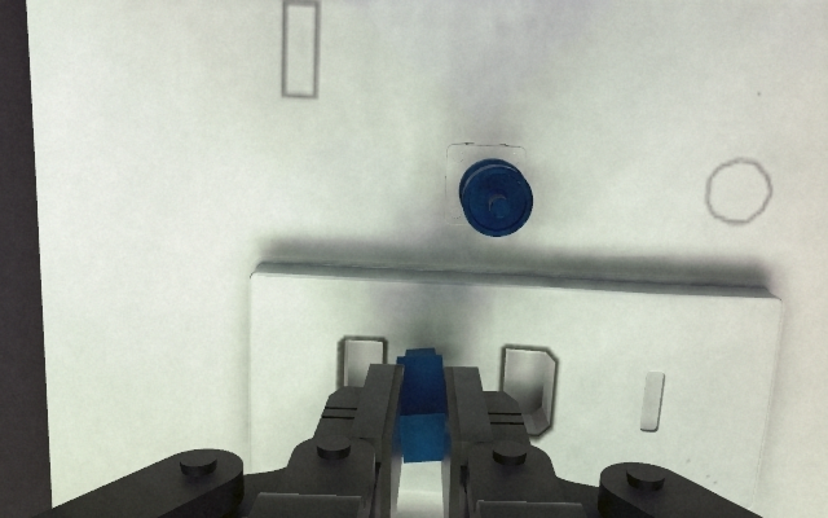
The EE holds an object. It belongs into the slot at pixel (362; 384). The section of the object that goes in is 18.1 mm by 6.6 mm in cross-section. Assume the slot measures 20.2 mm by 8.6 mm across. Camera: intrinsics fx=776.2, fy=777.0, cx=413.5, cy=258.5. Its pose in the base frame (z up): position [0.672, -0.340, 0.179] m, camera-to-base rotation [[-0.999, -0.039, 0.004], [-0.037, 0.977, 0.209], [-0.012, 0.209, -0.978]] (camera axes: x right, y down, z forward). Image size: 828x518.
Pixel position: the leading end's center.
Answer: x=424, y=386
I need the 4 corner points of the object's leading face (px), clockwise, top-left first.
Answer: x=405, y=349, x=435, y=346, x=443, y=423, x=414, y=426
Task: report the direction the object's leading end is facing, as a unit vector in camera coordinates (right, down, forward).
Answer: [0.01, -0.21, 0.98]
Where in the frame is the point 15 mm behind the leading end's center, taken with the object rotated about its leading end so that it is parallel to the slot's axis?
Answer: x=424, y=414
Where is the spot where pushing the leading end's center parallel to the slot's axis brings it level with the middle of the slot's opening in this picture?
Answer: x=424, y=381
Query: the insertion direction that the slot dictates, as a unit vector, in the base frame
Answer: [0.00, 0.00, -1.00]
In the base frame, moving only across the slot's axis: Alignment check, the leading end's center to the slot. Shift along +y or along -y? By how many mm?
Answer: 1.2 mm +y
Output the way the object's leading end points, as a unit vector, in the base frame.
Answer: [0.00, 0.00, -1.00]
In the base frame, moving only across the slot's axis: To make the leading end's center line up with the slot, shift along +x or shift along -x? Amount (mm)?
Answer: 14.0 mm +x
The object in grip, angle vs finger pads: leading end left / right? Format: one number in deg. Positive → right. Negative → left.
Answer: -1
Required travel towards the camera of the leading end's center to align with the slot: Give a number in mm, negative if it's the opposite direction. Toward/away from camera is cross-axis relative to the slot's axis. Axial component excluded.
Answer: -2.2
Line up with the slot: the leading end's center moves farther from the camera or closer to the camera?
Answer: farther
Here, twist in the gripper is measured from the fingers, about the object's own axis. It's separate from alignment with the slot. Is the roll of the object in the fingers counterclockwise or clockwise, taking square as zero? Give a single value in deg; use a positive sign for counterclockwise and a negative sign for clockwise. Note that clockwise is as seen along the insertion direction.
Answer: 8
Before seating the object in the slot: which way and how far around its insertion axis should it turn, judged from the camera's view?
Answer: clockwise 9°
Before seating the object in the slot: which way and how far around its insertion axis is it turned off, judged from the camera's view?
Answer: counterclockwise 9°
